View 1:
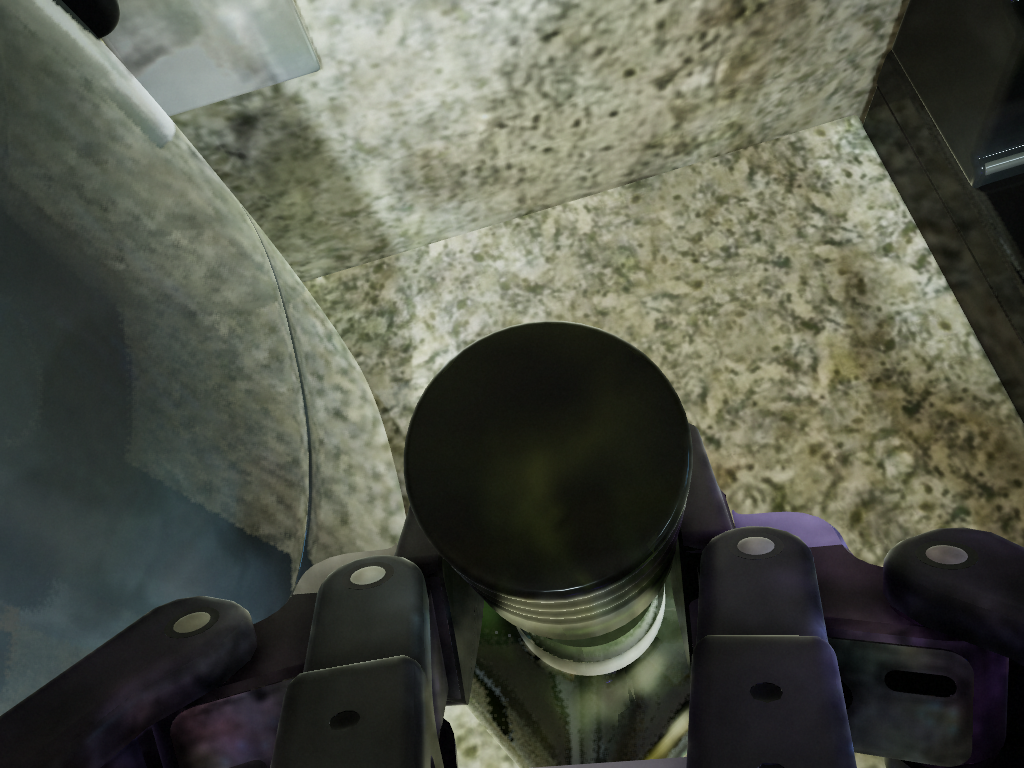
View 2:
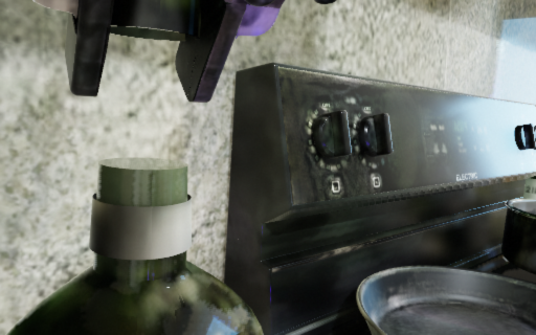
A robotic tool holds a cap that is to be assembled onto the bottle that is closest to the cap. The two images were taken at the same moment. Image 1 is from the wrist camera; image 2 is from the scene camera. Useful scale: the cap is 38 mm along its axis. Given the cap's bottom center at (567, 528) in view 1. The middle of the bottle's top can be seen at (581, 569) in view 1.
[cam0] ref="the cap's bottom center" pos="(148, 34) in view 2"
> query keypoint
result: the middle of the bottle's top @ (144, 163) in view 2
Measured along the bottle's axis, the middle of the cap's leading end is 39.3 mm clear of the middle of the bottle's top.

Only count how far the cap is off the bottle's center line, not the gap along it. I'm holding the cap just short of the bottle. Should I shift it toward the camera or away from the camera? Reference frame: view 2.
I should shift it away from the camera.

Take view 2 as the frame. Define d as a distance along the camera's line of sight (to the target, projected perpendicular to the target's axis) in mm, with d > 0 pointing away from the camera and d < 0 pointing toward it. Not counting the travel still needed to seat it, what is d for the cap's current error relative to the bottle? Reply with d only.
-2
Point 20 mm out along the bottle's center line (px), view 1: (576, 544)
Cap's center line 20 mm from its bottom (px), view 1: (557, 493)
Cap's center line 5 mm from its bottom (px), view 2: (148, 16)
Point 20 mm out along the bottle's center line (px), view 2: (146, 99)
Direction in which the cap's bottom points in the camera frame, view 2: [-0.07, 0.98, 0.16]
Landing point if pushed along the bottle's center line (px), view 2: (144, 164)
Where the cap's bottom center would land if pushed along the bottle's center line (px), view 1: (579, 581)
